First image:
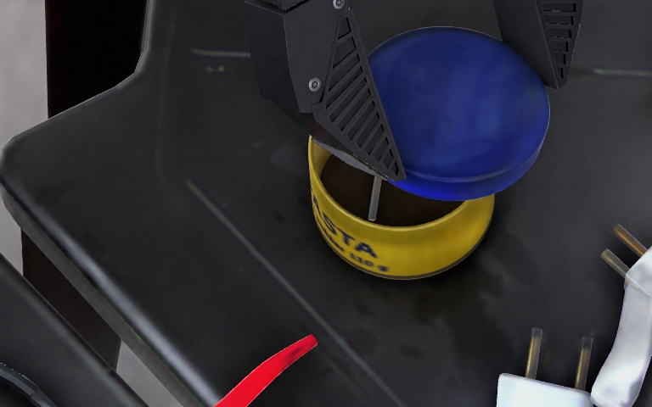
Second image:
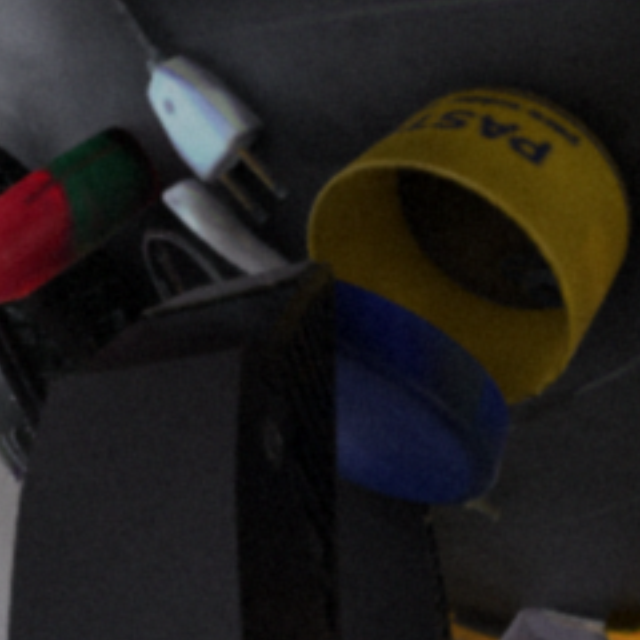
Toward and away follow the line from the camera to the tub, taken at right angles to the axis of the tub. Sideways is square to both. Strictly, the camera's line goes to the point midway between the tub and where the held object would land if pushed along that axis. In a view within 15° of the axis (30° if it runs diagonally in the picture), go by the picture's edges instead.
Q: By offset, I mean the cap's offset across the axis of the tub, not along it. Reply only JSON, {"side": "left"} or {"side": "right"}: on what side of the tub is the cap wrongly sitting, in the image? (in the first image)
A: {"side": "right"}
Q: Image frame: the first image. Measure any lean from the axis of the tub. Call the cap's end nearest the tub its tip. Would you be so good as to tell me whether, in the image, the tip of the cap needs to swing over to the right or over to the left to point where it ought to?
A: It needs to swing 4.4° over to the right.
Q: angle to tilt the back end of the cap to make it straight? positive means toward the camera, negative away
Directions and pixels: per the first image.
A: +9.6°
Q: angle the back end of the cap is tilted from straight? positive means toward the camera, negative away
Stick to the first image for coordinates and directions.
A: -9.6°
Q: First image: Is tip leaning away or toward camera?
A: toward
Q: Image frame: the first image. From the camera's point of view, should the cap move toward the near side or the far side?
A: Toward the near side.
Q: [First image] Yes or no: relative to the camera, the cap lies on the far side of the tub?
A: Yes
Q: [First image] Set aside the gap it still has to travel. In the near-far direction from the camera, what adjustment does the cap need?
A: Move it nearer the camera.
